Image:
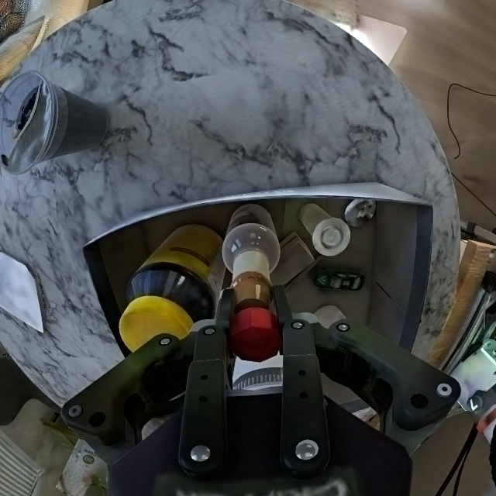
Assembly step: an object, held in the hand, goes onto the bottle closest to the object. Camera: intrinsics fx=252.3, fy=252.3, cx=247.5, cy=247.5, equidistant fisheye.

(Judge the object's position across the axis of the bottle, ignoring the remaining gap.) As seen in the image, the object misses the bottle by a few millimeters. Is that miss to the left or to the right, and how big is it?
To the right, 1.9 mm
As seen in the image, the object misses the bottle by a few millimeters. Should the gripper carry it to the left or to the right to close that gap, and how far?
To the left, 1.9 mm
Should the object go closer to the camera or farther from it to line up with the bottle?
Closer
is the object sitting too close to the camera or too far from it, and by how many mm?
too far from the camera, 2.5 mm
